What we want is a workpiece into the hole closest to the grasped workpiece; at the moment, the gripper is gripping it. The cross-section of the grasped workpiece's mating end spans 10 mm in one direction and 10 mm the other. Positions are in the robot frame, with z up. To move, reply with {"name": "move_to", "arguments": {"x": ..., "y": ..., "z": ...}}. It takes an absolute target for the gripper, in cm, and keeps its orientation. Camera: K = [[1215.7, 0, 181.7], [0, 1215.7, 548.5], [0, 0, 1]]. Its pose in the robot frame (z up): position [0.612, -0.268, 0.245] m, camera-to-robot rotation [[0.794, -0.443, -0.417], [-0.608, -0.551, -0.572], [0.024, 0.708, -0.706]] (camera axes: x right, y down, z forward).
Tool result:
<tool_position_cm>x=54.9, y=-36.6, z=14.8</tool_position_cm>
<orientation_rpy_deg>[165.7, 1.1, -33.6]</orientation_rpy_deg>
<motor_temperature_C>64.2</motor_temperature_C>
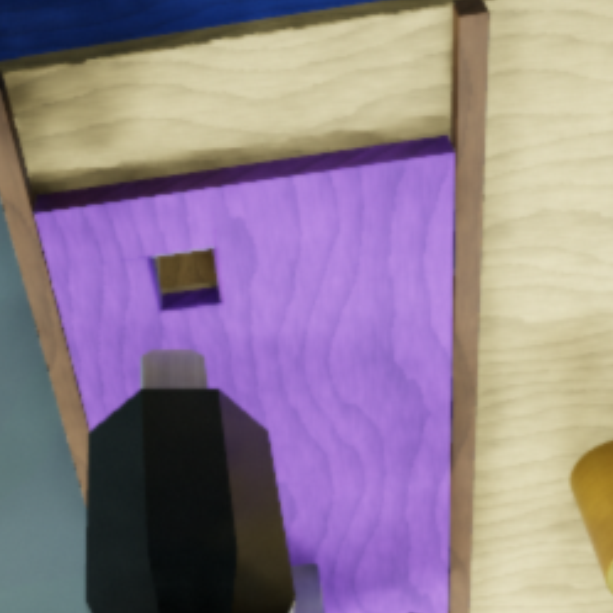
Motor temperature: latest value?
64.2 C
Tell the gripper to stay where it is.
{"name": "move_to", "arguments": {"x": 54.9, "y": -36.6, "z": 14.8}}
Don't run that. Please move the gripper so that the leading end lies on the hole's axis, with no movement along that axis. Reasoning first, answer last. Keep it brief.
Now at x=54.9, y=-36.6, z=14.8
Move by x=0.0, y=-0.6, z=0.0
x: 54.9 + 0.0 = 54.9
y: -36.6 - 0.6 = -37.2
z: 14.8 + 0.0 = 14.8
Answer: {"name": "move_to", "arguments": {"x": 54.9, "y": -37.2, "z": 14.8}}
